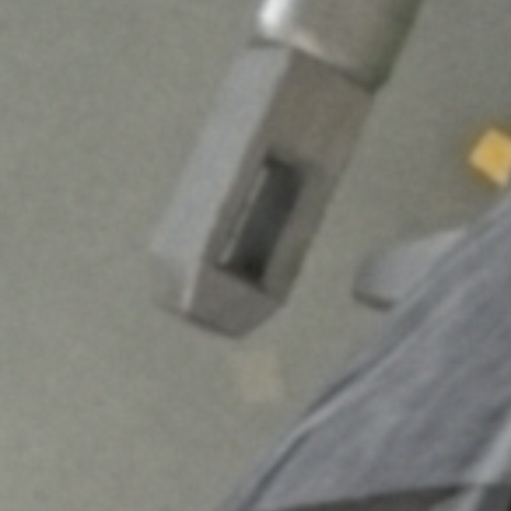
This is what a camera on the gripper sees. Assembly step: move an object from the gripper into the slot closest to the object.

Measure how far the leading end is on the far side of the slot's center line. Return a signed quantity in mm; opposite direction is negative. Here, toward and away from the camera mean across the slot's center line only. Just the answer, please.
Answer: 8.0
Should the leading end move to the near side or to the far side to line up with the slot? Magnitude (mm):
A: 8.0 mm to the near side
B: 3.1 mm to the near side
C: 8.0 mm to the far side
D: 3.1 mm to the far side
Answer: A
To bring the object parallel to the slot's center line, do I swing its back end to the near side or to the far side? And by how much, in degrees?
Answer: 3 deg to the near side
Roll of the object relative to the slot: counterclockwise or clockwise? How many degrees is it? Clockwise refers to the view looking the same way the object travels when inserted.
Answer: 2 deg clockwise
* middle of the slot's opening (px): (270, 217)
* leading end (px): (368, 282)
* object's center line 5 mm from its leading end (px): (405, 279)
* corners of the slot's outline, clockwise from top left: (274, 148), (318, 173), (267, 287), (222, 263)
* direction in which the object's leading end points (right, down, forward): [-0.57, 0.06, 0.82]
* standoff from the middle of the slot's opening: 3.2 mm
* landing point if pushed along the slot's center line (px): (347, 278)
